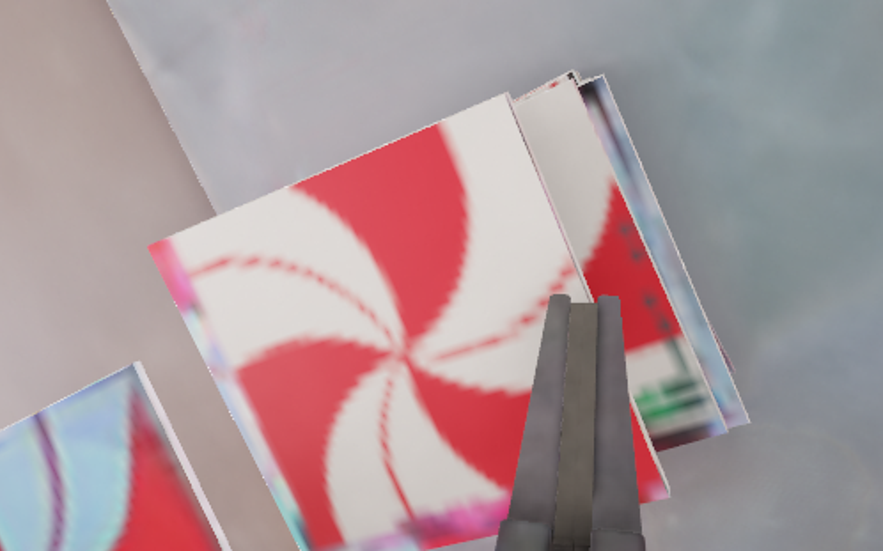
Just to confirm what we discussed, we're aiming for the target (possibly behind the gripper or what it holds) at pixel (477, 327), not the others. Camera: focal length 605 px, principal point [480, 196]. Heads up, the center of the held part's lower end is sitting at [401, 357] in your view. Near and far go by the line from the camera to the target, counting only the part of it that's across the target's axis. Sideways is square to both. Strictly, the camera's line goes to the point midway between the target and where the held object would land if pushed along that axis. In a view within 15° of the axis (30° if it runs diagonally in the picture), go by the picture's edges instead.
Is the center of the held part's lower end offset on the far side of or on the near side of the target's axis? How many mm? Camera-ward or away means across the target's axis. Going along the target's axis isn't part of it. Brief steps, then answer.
Leading end at [401, 357], target at [477, 327]
Gap along the axis ≈ 18.4 mm
Pushed straight on, it lands at [423, 326]
Its miss has a component of 27.2 px to the far side
Scale that way ≈ 3.25 px/mm
Offset = 27.2 / 3.25 = 8.4 mm
Final answer: far side, 8.4 mm
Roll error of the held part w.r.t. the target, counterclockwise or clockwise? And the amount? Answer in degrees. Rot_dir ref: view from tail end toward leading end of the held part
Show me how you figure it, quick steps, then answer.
Across its leading end, its midline runs from [317, 173] to [479, 527]
Matched to the target, that would run from [310, 176] to [486, 525]
So it's rolled about 2° clockwise
Final answer: clockwise, 2°
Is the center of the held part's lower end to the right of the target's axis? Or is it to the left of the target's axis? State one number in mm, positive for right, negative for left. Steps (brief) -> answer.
Leading end at [401, 357], target at [477, 327]
Gap along the axis ≈ 18.4 mm
Pushed straight on, it lands at [423, 326]
Its miss has a component of 46.7 px left
Scale that way ≈ 3.64 px/mm
Offset = 46.7 / 3.64 = 12.8 mm
Final answer: -12.8
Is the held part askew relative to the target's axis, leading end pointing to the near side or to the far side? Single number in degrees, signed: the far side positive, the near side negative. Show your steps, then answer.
Leading end at [401, 357]
10 mm back along its center line: [387, 377]
If it were straight, that would be at [387, 378]
The difference has a component of 0.1 px to the near side
At about 3.68 px/mm, that's 0.1 / 3.68 = 0.0 mm
Its tail end leans asin(0.0 / 10) = 0° that way
Final answer: 0
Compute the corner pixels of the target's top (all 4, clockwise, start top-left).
[247, 230], [572, 76], [730, 434], [401, 524]
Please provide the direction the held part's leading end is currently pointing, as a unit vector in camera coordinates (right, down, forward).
[0.20, -0.22, 0.96]
